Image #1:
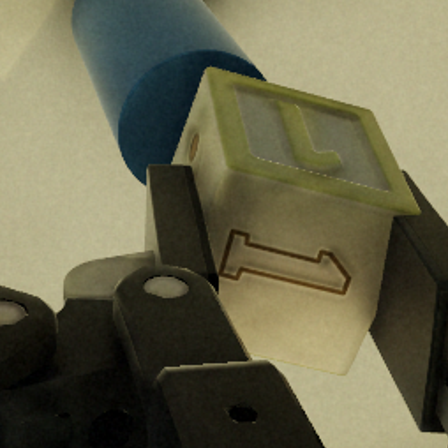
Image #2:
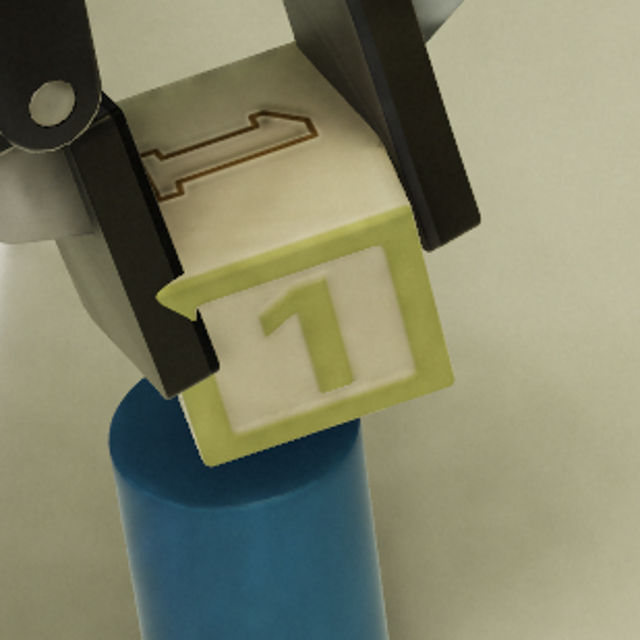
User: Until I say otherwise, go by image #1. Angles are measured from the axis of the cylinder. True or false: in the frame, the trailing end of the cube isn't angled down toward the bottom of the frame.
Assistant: False

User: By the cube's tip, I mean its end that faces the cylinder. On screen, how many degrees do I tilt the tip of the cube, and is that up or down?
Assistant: 4°, down

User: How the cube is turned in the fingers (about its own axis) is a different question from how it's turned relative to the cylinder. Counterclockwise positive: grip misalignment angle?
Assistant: -14°

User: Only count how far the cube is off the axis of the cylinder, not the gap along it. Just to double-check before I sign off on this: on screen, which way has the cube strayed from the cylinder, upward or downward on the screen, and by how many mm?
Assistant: Downward, 2 mm

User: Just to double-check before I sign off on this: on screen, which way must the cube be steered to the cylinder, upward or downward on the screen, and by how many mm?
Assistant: Upward, 2 mm

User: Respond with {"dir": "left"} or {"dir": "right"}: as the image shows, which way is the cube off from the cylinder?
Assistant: {"dir": "right"}

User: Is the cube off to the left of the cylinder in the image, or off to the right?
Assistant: It's off to the right.

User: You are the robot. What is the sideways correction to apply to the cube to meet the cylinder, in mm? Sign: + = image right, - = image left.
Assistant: -8 mm

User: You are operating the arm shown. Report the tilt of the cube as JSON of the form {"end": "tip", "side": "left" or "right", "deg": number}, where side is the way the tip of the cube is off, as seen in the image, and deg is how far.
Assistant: {"end": "tip", "side": "right", "deg": 8}

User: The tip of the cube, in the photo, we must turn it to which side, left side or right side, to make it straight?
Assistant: left
